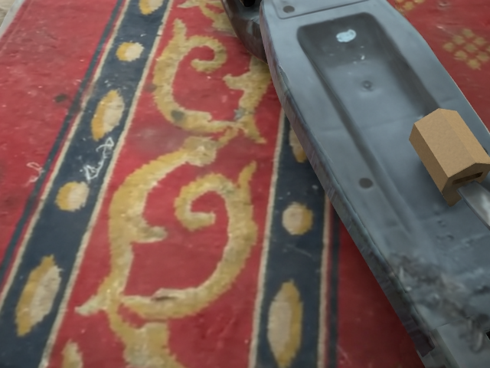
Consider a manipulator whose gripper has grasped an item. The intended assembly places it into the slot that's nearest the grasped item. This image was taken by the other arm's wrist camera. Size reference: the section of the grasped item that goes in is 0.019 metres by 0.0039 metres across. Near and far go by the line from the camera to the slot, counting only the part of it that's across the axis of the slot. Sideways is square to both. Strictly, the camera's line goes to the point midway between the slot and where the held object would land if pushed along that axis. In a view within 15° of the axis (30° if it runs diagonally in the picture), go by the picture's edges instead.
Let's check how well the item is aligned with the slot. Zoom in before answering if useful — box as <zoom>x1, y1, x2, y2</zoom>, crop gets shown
<zoom>390, 140, 490, 240</zoom>
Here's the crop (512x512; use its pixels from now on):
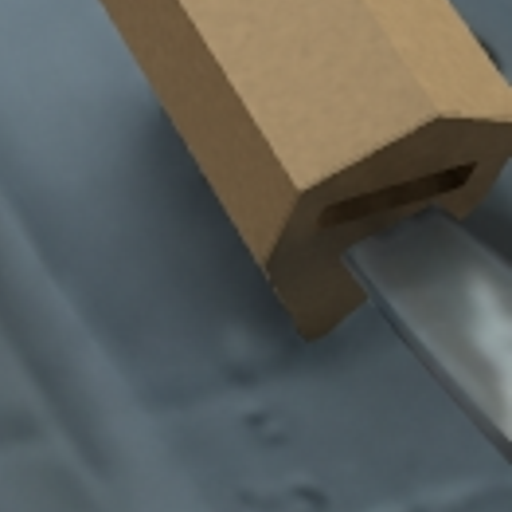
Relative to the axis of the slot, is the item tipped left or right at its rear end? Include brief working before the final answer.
Leading end at [387, 229]
20 mm back along its center line: [500, 345]
If it were straight, that would be at [472, 359]
The difference has a component of 31.7 px right
At about 8.78 px/mm, that's 31.7 / 8.78 = 3.6 mm
Its rear end leans asin(3.6 / 20) = 10° that way, so its leading end points left
So: Right
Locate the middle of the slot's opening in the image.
[394, 196]
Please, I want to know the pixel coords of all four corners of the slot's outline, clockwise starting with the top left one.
[324, 206], [480, 159], [463, 187], [310, 233]
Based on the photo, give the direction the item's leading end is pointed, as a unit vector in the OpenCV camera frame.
[-0.44, -0.71, 0.54]
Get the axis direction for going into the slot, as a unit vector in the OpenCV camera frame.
[-0.27, -0.80, 0.54]
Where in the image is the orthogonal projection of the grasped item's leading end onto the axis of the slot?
[410, 220]
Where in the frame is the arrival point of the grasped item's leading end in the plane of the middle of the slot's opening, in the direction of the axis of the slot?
[372, 205]
